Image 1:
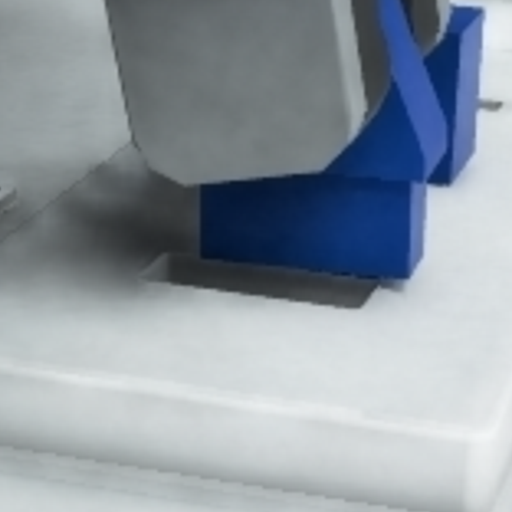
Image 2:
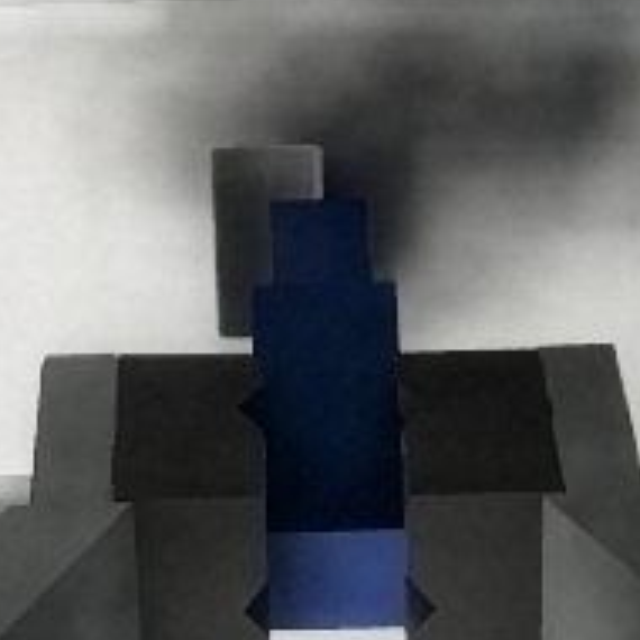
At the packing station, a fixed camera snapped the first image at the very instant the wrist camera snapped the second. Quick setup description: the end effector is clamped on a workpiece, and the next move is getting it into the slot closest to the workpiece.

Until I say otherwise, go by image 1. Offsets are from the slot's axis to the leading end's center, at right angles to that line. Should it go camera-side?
Yes.
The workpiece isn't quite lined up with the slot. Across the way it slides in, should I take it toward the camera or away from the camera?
toward
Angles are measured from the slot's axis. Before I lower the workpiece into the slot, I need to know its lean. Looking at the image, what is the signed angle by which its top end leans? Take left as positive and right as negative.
2°
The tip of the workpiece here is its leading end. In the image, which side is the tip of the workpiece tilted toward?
Right
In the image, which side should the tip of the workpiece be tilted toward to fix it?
Left
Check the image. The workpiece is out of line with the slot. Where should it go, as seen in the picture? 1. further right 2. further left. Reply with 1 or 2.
2
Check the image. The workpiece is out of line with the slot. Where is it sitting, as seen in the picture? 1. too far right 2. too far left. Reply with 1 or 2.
1
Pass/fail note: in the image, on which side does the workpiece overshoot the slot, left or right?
Right
